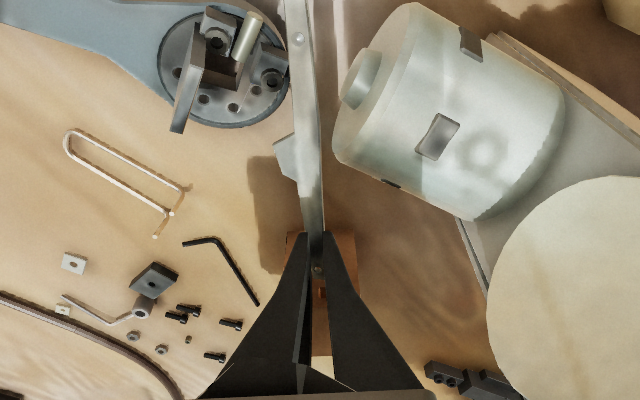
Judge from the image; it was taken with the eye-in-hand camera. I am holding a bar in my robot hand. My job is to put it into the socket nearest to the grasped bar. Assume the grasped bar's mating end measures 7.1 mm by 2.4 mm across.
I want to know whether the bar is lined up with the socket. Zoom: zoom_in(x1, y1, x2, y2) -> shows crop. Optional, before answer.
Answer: zoom_in(250, 220, 350, 320)
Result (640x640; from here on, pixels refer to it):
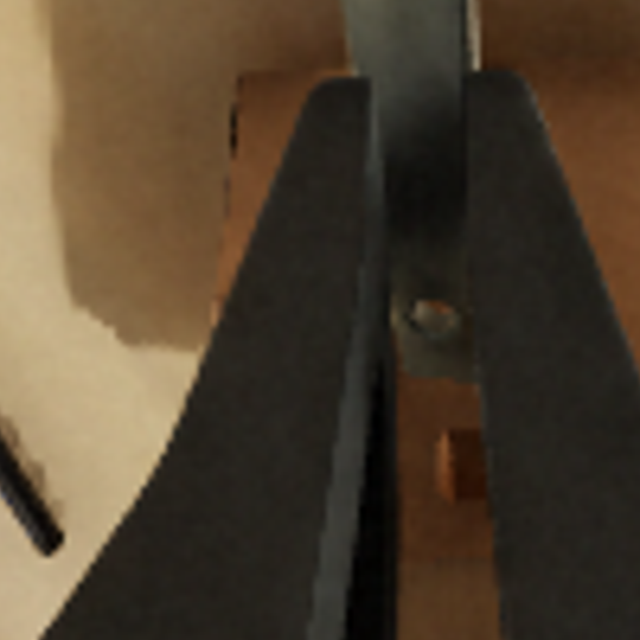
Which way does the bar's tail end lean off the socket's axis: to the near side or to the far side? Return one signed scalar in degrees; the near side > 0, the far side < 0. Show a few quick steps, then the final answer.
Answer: If it were straight, the bar would be seen about 45° from end-on
It's seen about 45° from end-on
Its tail end leans 45 - 45 = 0°
Final answer: 0
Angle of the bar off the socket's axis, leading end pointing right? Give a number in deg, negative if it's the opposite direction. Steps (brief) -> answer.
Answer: Leading end at (450, 369)
20 mm back along its center line: (423, 116)
If it were straight, that would be at (431, 113)
The difference has a component of 7.4 px left
At about 17.75 px/mm, that's 7.4 / 17.75 = 0.4 mm
Its tail end leans asin(0.4 / 20) = 1° that way, so its leading end points right
Final answer: +1
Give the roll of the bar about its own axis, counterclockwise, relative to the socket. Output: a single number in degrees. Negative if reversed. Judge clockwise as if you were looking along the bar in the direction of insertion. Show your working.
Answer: Across its leading end, its midline runs from (405, 364) to (495, 375)
Matched to the socket, that would run from (403, 372) to (496, 367)
So it's rolled about 13° clockwise
Final answer: -13
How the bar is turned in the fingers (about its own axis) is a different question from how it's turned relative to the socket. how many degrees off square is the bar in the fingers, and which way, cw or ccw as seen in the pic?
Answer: 14° cw
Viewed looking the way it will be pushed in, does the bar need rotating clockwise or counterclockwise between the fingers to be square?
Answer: counterclockwise
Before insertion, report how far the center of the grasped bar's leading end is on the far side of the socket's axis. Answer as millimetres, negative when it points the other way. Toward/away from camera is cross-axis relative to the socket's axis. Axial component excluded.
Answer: +1.6
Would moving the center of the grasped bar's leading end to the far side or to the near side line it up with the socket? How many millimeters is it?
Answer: Near side, 1.6 mm
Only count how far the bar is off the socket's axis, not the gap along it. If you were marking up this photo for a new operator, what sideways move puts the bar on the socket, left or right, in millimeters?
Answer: Right, 4.2 mm
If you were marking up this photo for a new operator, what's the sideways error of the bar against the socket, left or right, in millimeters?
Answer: Left, 4.2 mm
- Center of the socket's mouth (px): (524, 463)
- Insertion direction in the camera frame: [0.05, 0.82, 0.56]
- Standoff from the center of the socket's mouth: 6.8 mm
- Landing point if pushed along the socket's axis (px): (456, 448)
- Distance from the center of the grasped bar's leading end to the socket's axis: 4.4 mm
